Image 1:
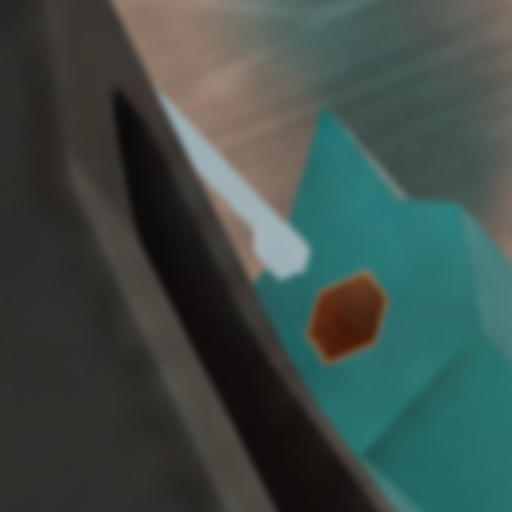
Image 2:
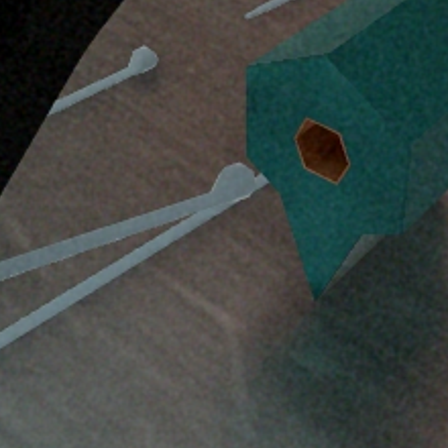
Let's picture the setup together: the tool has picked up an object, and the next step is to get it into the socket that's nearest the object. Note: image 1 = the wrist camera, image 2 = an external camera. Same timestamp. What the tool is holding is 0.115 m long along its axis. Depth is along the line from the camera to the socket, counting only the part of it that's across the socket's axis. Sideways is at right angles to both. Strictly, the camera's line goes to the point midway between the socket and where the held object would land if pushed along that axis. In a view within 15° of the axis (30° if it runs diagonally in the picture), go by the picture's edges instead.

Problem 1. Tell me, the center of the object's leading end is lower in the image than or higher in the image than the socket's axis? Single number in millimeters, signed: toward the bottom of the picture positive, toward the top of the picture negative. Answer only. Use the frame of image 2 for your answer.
-3.1
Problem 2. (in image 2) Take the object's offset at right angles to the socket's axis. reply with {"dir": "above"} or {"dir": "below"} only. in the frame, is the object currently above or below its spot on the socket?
{"dir": "above"}
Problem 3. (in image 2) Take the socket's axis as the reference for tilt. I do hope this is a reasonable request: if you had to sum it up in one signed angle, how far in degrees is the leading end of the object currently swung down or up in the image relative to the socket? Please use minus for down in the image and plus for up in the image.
-15°
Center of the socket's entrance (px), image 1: (346, 316)
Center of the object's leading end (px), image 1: (293, 261)
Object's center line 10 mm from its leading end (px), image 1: (251, 218)
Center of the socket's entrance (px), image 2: (321, 151)
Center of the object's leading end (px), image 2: (251, 177)
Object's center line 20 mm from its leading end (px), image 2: (125, 219)
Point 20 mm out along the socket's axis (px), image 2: (227, 226)
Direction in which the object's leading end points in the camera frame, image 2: [0.62, -0.20, 0.76]
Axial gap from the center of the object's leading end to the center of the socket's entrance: 13.2 mm
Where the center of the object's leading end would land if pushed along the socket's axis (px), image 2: (312, 130)
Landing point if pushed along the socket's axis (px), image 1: (364, 333)
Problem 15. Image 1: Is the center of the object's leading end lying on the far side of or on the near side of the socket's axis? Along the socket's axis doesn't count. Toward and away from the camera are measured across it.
Near side
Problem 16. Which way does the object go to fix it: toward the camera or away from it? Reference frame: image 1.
Away from the camera, 3.4 mm.
